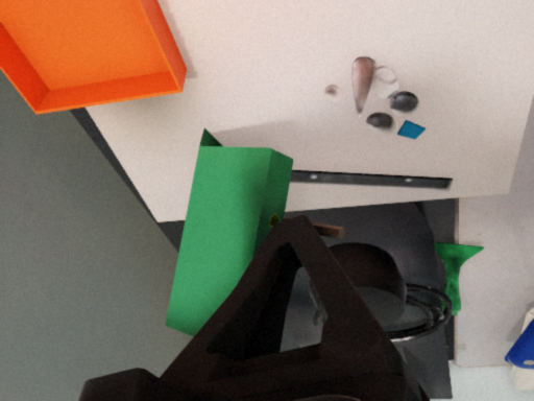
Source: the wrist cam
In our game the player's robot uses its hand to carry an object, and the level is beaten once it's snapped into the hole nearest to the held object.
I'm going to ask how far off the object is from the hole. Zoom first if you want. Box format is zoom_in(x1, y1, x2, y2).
zoom_in(230, 160, 360, 290)
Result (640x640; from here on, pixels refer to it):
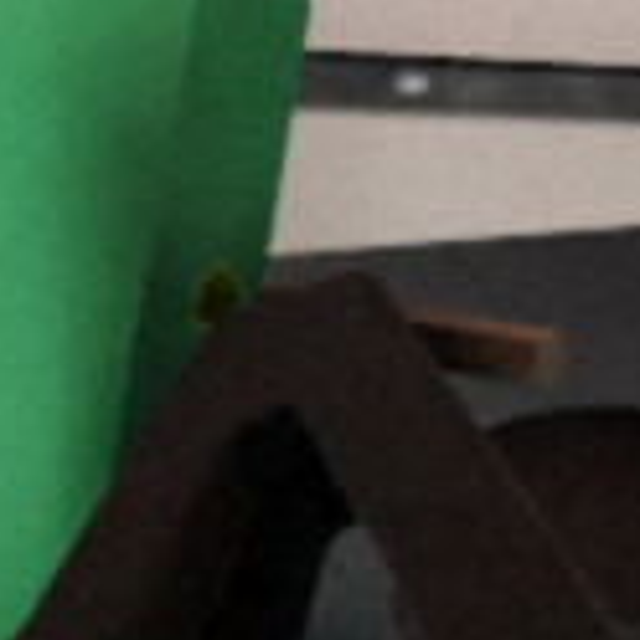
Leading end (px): (268, 311)
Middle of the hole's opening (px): (217, 301)
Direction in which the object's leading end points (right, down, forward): [-0.73, -0.10, 0.68]
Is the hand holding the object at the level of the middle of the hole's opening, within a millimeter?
No
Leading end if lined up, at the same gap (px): (295, 312)
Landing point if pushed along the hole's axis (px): (190, 299)
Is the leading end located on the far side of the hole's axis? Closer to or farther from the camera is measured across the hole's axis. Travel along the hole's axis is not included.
No
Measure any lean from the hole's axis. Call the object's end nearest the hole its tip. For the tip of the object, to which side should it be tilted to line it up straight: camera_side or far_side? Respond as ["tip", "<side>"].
["tip", "camera_side"]
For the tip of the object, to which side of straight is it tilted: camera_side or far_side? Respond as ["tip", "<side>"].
["tip", "far_side"]
